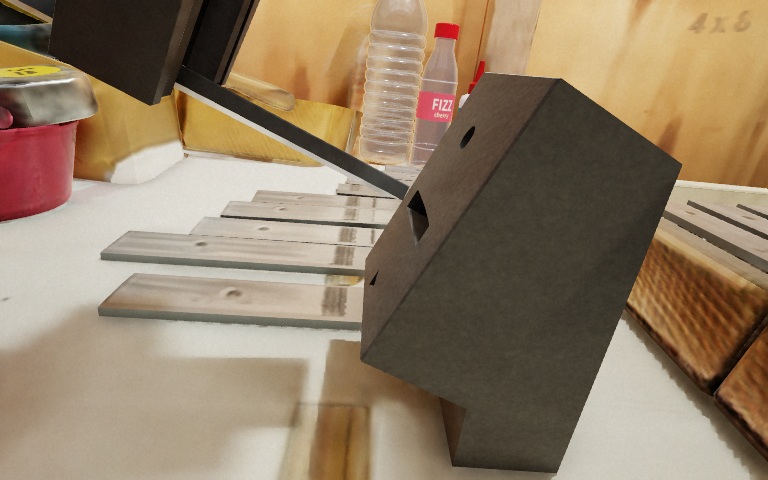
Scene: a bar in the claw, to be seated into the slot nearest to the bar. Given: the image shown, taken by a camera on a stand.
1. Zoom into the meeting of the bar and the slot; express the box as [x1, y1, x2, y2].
[180, 0, 510, 330]
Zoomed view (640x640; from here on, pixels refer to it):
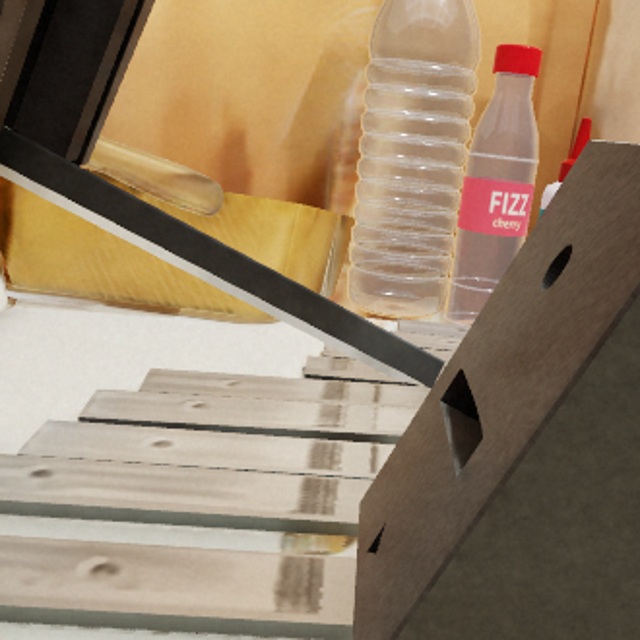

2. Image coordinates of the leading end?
(417, 369)

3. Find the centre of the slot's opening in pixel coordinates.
(459, 415)

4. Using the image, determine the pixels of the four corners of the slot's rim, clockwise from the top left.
(462, 365), (485, 434), (456, 477), (439, 400)

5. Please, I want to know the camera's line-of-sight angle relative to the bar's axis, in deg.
78

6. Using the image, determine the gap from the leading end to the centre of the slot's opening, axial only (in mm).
10

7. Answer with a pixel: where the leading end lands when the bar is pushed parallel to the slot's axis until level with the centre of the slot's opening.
(464, 396)

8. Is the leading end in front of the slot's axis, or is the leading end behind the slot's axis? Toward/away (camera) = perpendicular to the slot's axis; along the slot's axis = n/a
Behind

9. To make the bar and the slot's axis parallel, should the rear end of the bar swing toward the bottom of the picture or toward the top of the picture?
Up

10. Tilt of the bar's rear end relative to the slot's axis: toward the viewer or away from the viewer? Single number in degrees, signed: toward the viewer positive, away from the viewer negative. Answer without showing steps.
+1

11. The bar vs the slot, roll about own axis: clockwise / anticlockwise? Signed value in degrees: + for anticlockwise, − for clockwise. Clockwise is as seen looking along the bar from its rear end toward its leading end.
+17

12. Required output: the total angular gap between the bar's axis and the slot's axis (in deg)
2
